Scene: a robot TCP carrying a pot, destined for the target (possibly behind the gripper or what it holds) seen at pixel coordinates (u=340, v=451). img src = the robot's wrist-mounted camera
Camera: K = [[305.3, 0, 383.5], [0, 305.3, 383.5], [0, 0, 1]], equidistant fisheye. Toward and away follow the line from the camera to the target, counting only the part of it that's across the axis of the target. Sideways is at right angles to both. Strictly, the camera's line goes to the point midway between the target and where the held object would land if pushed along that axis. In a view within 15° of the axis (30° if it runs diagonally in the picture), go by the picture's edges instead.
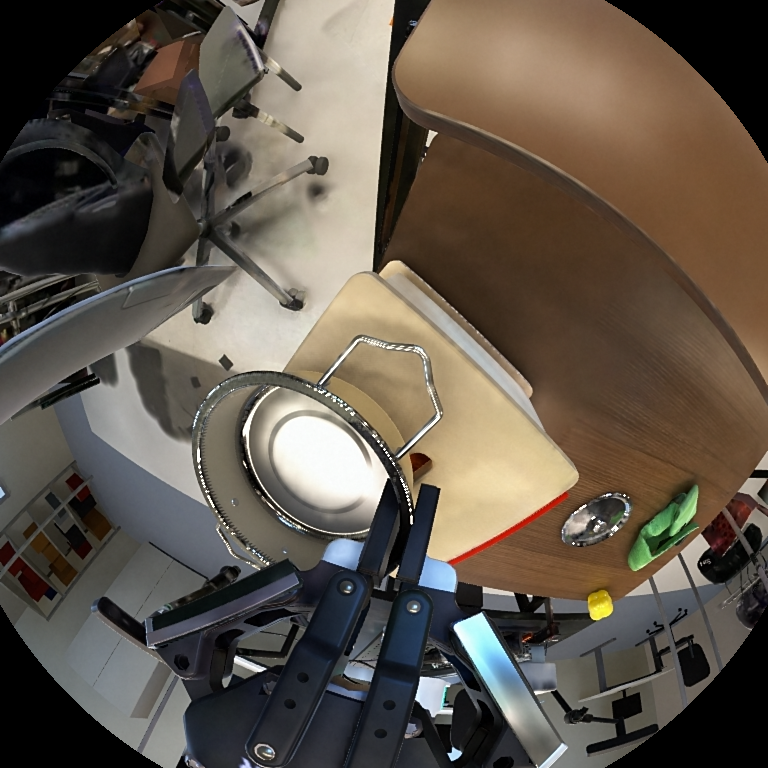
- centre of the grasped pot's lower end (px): x=317, y=465
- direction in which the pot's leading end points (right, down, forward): [0.25, -0.22, 0.94]
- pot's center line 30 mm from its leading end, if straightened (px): x=292, y=512
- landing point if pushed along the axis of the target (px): x=326, y=448

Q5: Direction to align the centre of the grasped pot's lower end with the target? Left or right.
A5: right

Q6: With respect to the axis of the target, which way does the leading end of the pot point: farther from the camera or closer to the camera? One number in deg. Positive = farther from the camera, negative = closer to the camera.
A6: +8

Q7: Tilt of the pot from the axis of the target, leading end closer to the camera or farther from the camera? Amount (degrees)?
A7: farther, 8 degrees

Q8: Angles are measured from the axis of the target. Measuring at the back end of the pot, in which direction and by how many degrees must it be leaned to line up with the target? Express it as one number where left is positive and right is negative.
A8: -9°
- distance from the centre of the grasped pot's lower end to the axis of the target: 7.2 mm
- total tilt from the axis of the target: 12 degrees
